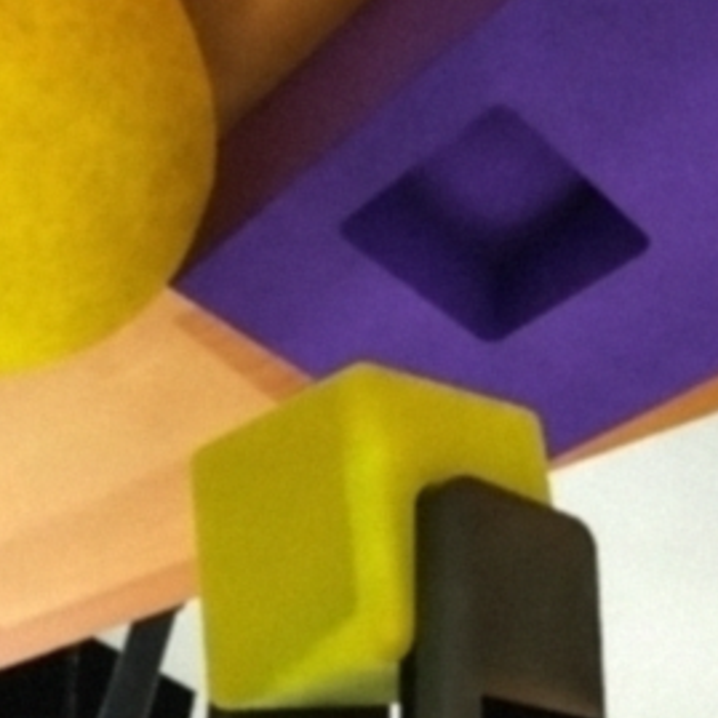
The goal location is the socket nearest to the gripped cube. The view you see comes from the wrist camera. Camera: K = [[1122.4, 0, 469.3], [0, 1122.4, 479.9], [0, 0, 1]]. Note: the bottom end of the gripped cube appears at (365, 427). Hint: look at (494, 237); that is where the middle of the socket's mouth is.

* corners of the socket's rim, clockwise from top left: (331, 229), (500, 97), (657, 244), (489, 347)
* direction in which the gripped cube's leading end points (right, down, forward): [-0.14, -0.95, 0.29]
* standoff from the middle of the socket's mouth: 34.0 mm
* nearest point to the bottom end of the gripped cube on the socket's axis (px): (483, 443)
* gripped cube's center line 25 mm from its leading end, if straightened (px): (339, 624)
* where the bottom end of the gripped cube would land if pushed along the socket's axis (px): (392, 221)
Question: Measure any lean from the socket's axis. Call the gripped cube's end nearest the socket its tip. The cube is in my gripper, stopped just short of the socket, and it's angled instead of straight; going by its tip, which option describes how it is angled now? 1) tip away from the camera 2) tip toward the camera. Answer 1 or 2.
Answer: 2
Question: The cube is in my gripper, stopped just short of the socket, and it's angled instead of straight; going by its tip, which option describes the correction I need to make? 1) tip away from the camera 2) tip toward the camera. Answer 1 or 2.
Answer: 1
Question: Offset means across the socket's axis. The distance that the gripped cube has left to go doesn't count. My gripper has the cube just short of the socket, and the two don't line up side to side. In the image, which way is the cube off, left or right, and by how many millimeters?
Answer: Left, 13.5 mm
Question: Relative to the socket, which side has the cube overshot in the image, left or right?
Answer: Left
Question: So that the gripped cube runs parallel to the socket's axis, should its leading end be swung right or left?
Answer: right
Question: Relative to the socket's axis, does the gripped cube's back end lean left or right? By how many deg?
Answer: right, 12°
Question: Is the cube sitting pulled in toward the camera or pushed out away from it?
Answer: Pulled in toward the camera, 1.0 mm.
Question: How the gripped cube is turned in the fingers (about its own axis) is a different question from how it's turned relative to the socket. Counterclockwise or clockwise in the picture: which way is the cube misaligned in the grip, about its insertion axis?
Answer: clockwise
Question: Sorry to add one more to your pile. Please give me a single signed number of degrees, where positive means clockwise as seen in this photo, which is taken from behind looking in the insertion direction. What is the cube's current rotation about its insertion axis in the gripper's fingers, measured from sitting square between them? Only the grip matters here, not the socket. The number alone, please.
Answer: 4
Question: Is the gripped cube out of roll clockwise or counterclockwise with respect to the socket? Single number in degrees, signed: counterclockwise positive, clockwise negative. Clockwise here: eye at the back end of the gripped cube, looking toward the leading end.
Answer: -2
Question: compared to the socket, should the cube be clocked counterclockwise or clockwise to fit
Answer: counterclockwise
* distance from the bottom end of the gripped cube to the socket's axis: 13.6 mm
